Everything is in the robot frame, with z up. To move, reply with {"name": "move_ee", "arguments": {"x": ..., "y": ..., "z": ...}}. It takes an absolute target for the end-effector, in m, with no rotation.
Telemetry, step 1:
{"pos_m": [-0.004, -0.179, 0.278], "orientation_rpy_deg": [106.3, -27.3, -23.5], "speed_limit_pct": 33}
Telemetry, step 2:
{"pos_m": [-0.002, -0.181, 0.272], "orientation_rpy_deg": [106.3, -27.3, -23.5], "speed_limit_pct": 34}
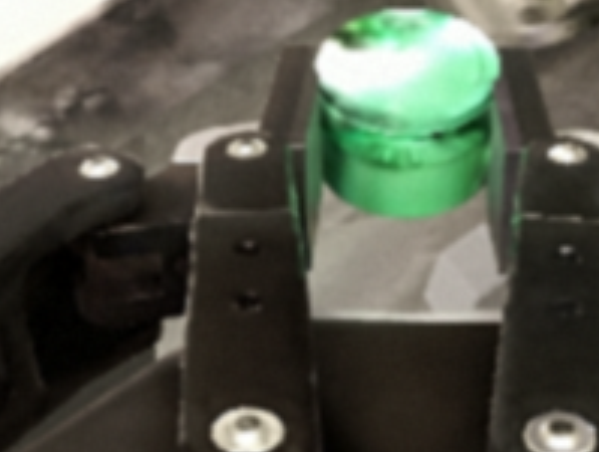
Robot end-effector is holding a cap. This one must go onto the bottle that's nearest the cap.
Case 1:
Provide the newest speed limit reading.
34%

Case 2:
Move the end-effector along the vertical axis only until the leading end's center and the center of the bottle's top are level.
{"name": "move_ee", "arguments": {"x": -0.002, "y": -0.181, "z": 0.241}}

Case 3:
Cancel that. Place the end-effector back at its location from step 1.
{"name": "move_ee", "arguments": {"x": -0.004, "y": -0.179, "z": 0.278}}

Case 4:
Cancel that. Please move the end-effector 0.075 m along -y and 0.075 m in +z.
{"name": "move_ee", "arguments": {"x": -0.002, "y": -0.256, "z": 0.347}}
